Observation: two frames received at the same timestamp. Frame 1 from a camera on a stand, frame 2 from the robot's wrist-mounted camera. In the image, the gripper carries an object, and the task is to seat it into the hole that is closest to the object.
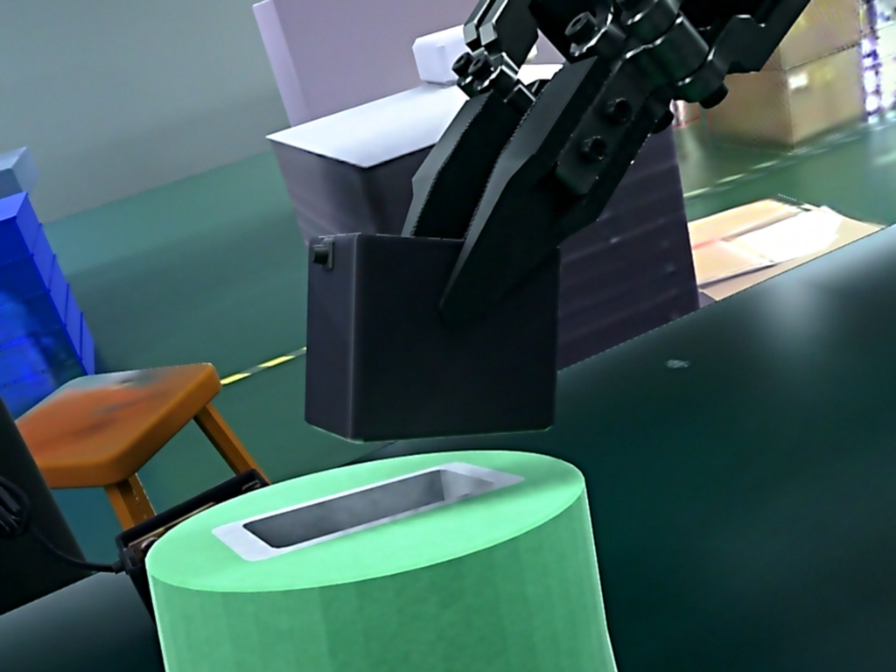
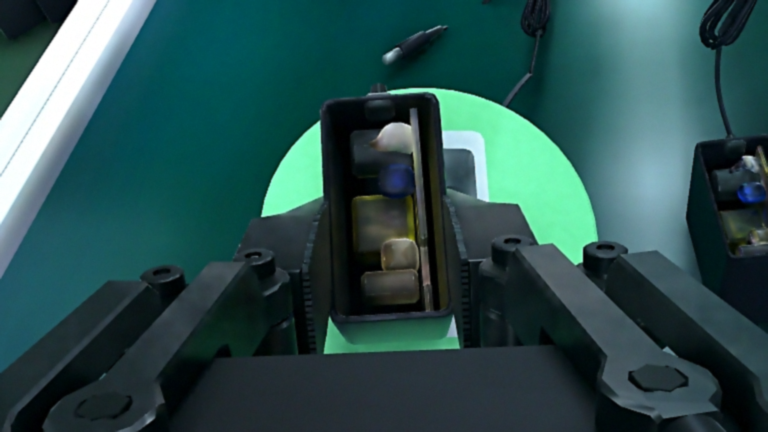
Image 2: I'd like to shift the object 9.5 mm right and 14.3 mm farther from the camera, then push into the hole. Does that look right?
Not yet. Swing the object's rear end 2° right and 11° farther from the camera, pivoting on its leading end. Turn it 3° clockwise, as seen from its rear end. Then make that move, and guide it straight in.
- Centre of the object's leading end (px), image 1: [431, 428]
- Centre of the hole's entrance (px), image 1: [368, 504]
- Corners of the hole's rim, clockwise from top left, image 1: [238, 524], [441, 468], [499, 483], [276, 550]
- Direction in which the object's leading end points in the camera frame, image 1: [-0.03, 1.00, 0.05]
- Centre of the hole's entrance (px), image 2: [429, 227]
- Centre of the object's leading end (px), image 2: [391, 246]
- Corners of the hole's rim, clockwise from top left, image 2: [378, 148], [473, 148], [485, 314], [381, 315]
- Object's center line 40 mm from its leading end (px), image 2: [385, 202]
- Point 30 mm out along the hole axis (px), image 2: [439, 176]
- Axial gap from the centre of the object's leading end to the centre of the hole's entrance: 15.4 mm
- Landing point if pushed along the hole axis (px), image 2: [388, 268]
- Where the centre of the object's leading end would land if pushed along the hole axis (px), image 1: [442, 497]
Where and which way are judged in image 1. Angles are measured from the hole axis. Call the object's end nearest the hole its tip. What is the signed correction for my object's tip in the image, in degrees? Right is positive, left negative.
11°
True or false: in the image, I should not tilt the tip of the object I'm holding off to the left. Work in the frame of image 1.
True
